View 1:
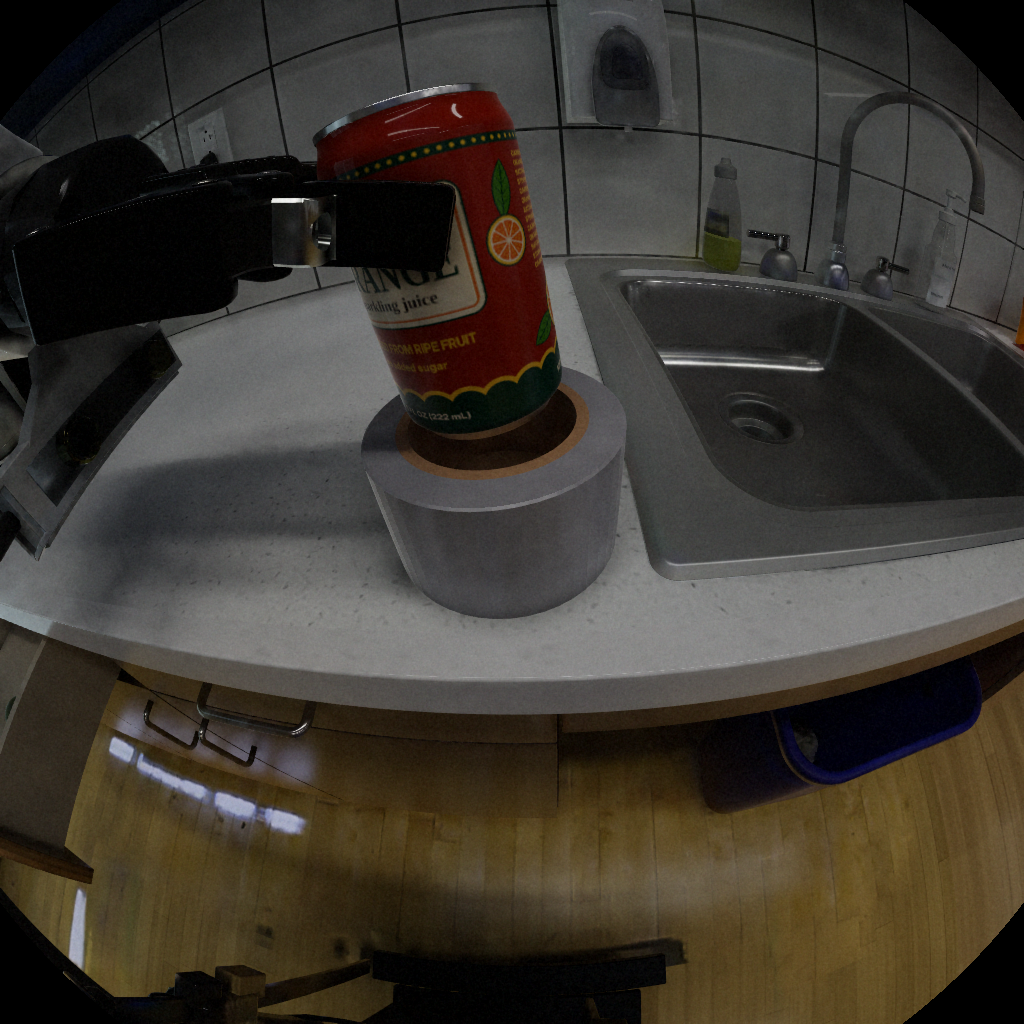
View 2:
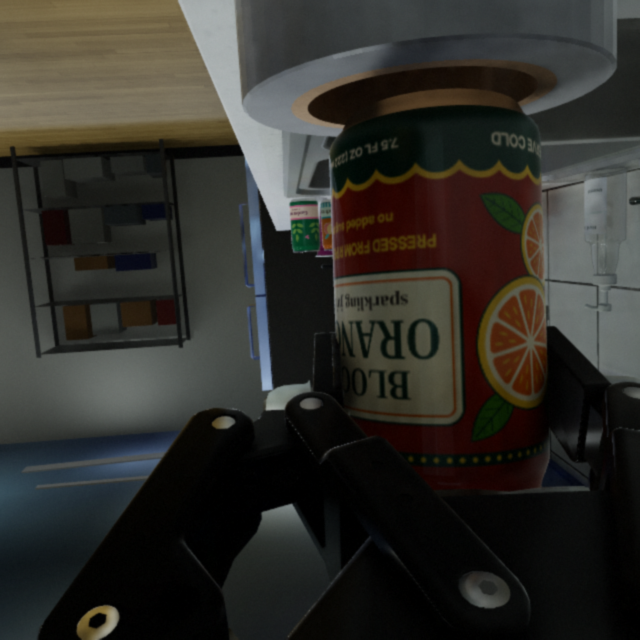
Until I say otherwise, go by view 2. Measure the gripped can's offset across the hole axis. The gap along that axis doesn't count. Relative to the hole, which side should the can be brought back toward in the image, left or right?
Left

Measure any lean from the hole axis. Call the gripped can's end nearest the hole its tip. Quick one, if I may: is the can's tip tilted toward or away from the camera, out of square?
Away

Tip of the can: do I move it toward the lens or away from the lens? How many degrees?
Toward the lens, 7°
